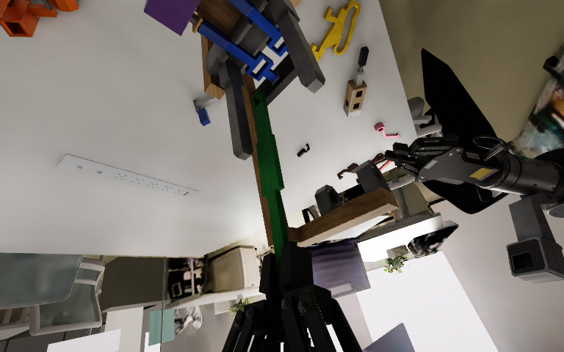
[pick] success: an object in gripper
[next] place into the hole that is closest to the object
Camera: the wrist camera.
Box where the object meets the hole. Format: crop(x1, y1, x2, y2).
crop(210, 30, 310, 130)
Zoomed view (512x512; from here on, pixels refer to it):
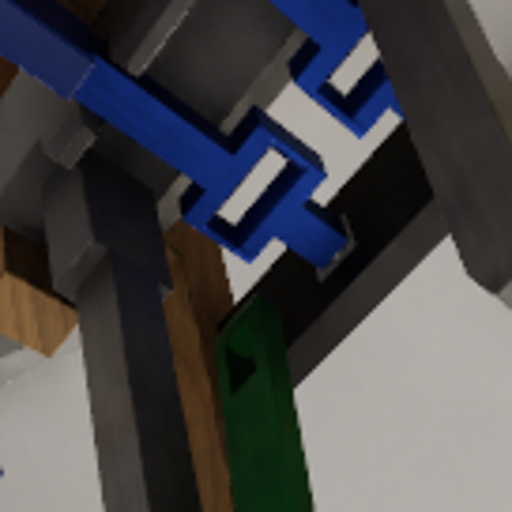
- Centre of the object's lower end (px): [243, 313]
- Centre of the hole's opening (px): [254, 198]
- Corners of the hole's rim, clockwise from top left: [271, 147], [302, 171], [239, 245], [208, 224]
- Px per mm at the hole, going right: 5.7
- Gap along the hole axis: 22 mm

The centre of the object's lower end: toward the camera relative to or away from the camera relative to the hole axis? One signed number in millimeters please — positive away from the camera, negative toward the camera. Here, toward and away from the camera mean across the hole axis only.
+5

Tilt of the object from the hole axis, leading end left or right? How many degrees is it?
Right, 3 degrees

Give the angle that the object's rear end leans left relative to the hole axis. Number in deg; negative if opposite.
+3

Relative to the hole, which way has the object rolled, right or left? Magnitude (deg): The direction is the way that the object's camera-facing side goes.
0 degrees

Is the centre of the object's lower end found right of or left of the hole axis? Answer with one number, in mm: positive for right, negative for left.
-7

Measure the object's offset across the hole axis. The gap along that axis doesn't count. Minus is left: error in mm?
-7 mm

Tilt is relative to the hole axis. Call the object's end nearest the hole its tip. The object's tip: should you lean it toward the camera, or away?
toward
